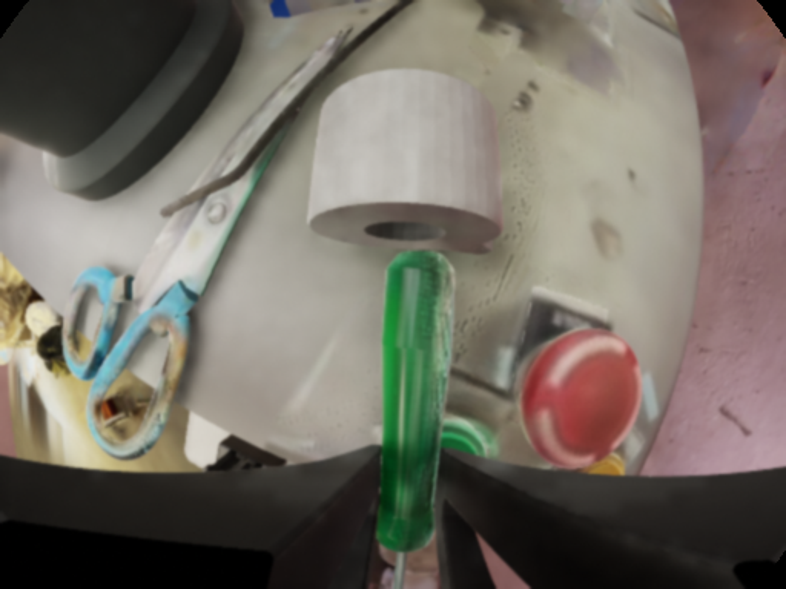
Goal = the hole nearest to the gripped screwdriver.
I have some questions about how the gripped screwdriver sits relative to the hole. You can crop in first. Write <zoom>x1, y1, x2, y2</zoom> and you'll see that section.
<zoom>250, 150, 610, 510</zoom>
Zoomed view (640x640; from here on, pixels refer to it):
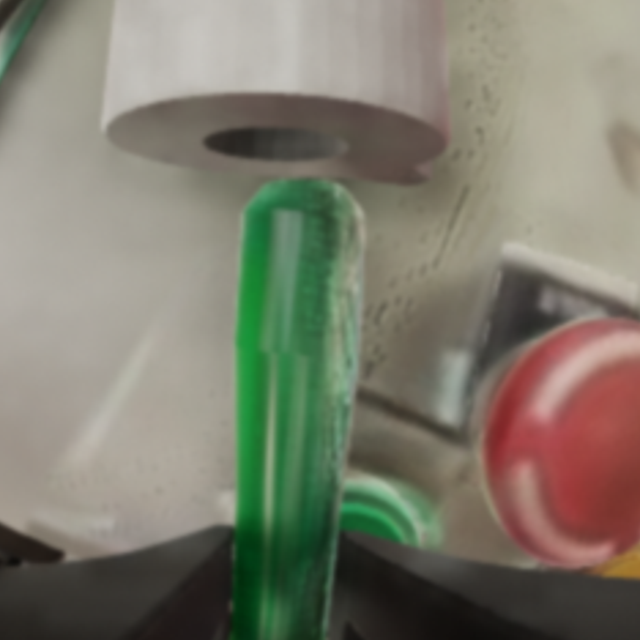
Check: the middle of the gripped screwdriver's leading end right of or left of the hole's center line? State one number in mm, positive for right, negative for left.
+4
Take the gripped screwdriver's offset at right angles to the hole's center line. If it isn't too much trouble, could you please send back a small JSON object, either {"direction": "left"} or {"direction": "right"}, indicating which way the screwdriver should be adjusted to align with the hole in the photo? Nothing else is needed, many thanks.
{"direction": "left"}
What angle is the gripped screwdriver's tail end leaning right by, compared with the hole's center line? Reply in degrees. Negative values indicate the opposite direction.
0
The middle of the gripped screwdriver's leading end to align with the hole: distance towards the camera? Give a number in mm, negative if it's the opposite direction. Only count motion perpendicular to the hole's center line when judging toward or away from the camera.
-1
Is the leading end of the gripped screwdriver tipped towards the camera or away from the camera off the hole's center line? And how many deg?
0°
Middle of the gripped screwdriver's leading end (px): [304, 181]
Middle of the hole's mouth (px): [275, 146]
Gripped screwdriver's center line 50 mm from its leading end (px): [283, 563]
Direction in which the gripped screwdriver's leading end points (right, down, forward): [0.05, -1.00, 0.03]
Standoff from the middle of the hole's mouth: 5 mm
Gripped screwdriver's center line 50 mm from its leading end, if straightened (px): [285, 563]
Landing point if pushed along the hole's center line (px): [305, 145]
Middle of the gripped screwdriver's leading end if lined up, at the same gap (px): [274, 182]
